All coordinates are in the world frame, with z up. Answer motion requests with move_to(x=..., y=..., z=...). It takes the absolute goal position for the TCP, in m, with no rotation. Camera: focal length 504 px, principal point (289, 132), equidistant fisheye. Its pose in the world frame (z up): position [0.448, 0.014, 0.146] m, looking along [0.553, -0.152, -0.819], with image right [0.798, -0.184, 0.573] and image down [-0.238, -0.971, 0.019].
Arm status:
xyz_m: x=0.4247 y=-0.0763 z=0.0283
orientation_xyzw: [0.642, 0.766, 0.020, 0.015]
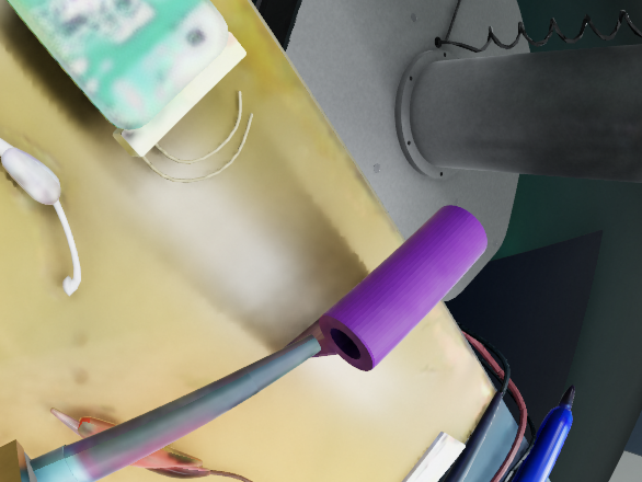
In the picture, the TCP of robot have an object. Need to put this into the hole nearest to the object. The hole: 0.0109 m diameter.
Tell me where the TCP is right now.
x=0.4247 y=-0.0763 z=0.0283

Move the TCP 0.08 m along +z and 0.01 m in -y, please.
move_to(x=0.4247, y=-0.0863, z=0.1083)

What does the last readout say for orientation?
[0.642, 0.766, 0.020, 0.015]
